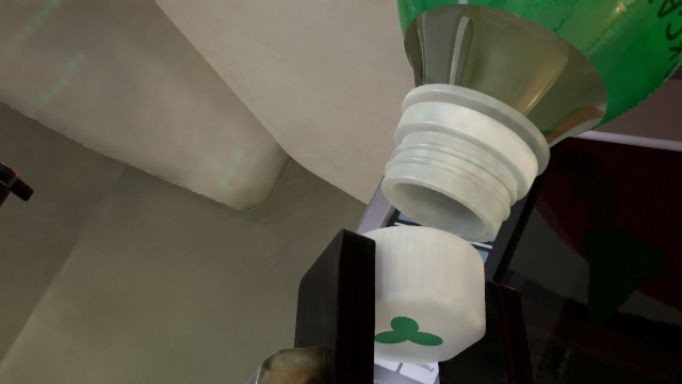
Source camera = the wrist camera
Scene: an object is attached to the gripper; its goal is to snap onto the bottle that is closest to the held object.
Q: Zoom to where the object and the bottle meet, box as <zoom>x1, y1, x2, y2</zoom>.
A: <zoom>270, 100, 530, 360</zoom>
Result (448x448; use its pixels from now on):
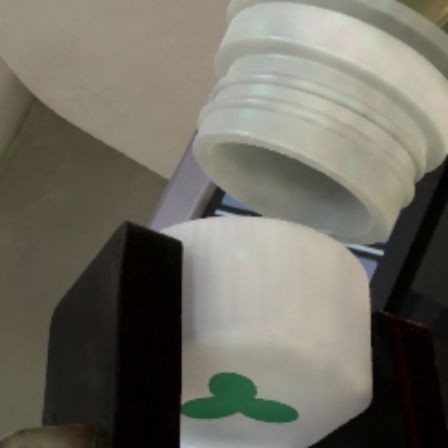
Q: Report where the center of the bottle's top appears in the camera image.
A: (287, 192)
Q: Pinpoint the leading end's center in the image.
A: (242, 281)
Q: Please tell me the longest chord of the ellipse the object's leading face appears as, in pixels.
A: 250 px
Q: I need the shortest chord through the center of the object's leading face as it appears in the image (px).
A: 129 px
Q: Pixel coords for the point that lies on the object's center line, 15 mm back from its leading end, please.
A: (239, 393)
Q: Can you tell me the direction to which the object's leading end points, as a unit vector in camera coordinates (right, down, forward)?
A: [0.08, -0.80, 0.59]
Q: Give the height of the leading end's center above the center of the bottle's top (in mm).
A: 9.7 mm
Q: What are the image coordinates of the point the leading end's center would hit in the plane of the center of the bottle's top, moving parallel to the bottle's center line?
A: (274, 213)
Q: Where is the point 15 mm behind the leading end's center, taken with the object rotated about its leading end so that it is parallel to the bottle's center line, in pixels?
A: (189, 391)
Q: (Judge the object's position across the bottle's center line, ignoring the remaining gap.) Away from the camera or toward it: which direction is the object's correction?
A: Toward the camera.
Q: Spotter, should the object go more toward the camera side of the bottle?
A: Yes
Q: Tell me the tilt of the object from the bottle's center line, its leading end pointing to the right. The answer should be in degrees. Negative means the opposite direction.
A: -20
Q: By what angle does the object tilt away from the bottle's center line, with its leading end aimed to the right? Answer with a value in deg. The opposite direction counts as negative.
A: -20
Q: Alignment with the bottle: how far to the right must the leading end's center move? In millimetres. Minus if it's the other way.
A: 0.3
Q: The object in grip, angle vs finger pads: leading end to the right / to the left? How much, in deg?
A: 0°
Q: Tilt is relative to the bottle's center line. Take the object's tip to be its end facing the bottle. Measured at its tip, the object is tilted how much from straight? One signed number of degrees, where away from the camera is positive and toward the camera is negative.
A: +18°
